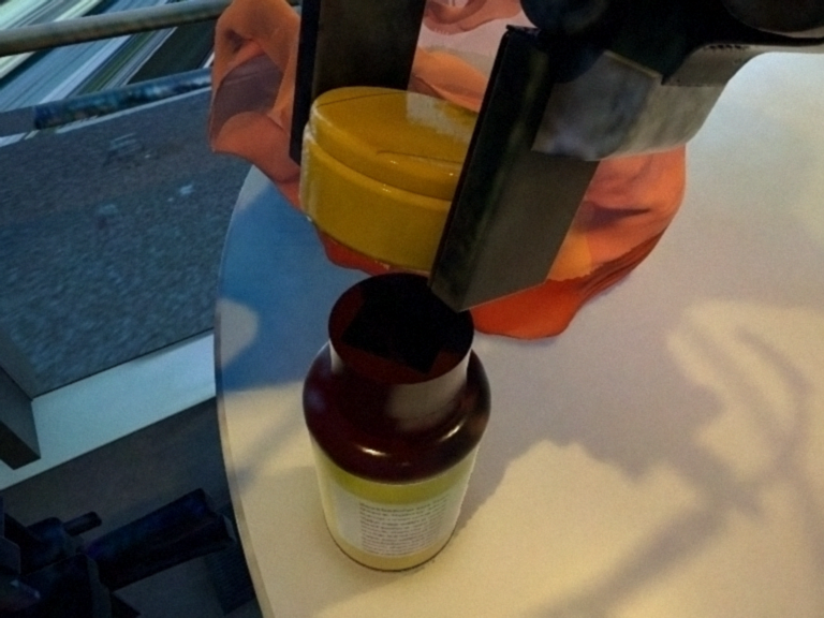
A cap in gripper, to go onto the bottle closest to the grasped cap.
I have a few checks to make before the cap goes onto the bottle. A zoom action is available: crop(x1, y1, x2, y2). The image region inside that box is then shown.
crop(210, 60, 660, 510)
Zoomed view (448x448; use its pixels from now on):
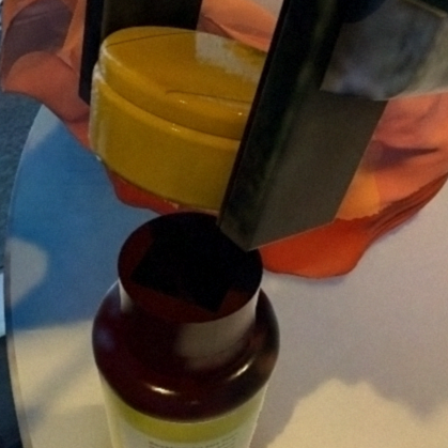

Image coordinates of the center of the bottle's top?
x=191, y=262

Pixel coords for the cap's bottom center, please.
x=198, y=151

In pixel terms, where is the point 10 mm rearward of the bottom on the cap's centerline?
x=212, y=100

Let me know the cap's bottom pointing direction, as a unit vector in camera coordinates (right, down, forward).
[-0.24, 0.79, 0.57]

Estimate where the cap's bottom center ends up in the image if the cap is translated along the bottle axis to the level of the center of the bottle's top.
x=192, y=260

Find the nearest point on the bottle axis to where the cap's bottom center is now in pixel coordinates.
x=197, y=153

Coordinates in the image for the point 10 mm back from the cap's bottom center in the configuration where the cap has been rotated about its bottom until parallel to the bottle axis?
x=201, y=104

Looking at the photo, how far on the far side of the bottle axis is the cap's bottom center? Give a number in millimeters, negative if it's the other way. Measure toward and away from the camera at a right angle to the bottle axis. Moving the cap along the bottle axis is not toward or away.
0.6

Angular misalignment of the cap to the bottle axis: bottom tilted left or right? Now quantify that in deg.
10° left

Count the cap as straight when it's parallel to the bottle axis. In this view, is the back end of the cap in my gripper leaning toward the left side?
No

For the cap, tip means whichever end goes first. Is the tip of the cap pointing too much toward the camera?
Yes

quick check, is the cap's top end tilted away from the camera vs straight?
yes
